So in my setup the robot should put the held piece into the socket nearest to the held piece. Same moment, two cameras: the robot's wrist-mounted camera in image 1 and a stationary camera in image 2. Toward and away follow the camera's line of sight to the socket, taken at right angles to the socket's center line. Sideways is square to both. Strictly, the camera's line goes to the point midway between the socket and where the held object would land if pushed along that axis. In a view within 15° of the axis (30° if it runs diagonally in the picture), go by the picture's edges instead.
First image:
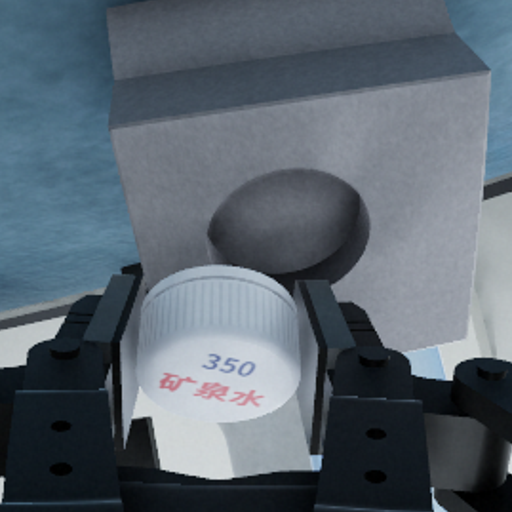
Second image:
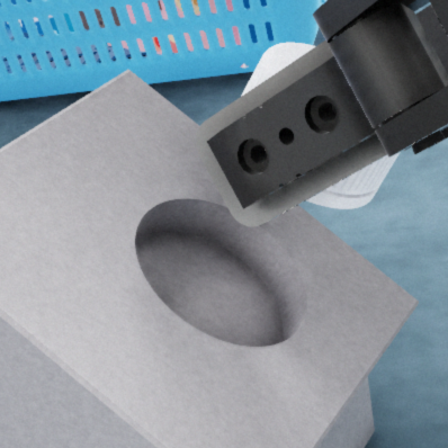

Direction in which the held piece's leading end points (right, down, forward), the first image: [-0.01, -0.56, 0.83]
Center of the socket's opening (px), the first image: (289, 238)
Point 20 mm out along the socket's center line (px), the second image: (270, 202)
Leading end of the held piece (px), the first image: (219, 317)
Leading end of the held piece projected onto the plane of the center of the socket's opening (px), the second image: (253, 224)
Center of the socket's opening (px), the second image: (223, 269)
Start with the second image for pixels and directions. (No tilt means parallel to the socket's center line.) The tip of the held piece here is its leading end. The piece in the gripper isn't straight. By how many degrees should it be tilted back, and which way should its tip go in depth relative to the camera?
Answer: 6°, tip away from the camera
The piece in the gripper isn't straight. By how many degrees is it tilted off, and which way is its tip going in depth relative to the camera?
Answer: 6°, tip toward the camera
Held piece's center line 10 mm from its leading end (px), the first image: (218, 355)
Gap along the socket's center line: 20.4 mm
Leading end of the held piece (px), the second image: (301, 157)
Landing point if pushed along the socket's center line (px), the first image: (212, 257)
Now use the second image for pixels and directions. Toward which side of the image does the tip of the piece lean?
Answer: Right
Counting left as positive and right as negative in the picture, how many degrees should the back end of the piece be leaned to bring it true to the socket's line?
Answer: -5°
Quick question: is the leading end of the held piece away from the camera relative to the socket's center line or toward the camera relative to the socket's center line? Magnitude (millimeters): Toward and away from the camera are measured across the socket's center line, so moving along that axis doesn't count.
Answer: 18.5 mm away
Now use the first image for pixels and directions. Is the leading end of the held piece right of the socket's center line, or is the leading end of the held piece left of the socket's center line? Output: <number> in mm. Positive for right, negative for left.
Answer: -18.4
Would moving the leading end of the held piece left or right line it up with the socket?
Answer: Right
